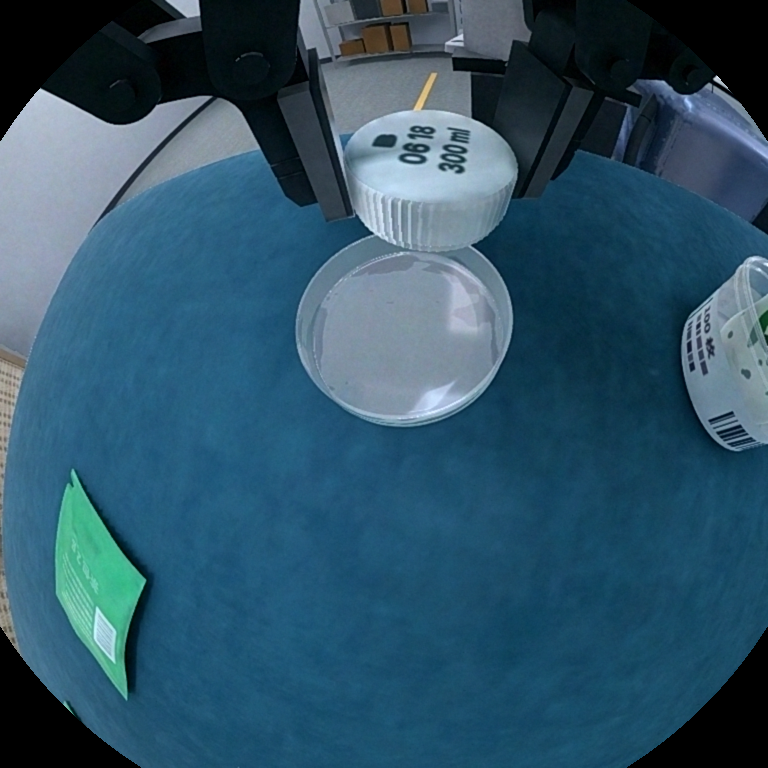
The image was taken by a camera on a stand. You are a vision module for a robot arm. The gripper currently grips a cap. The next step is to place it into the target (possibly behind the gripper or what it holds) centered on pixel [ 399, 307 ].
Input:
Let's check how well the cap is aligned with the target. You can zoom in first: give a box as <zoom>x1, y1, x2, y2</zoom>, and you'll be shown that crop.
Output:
<zoom>160, 80, 580, 500</zoom>
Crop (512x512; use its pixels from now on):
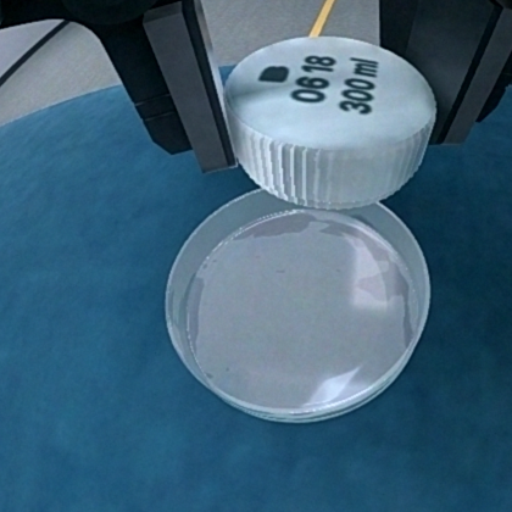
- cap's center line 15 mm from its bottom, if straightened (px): (321, 85)
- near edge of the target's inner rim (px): (302, 409)
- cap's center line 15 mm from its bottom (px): (329, 89)
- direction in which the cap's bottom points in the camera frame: [0.08, 0.21, 0.97]
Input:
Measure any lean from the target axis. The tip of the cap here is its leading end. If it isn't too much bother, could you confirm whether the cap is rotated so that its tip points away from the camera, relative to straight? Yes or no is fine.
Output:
Yes
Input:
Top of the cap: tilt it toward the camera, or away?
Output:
Away
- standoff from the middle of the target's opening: 16.4 mm
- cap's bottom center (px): (327, 141)
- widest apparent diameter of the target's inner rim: 259 px
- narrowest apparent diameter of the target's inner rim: 222 px
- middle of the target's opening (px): (292, 277)
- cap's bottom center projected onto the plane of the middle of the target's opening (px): (331, 191)
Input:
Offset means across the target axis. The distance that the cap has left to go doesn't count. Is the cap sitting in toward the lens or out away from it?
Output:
out
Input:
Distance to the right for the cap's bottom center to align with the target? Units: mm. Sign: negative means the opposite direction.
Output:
-11.8
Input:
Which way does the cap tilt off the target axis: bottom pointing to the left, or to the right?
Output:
left
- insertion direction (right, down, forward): [0.17, 0.30, 0.94]
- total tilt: 8°
